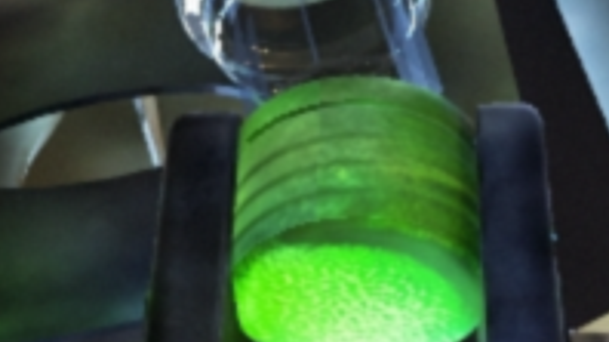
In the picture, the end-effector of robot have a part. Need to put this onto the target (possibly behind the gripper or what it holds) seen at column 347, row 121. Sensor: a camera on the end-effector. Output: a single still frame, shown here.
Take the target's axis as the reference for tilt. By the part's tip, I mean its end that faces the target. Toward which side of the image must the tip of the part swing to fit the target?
Left
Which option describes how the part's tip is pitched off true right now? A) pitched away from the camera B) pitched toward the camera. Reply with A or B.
A
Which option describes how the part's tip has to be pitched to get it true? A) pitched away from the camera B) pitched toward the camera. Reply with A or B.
B
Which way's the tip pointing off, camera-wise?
Away from the camera.
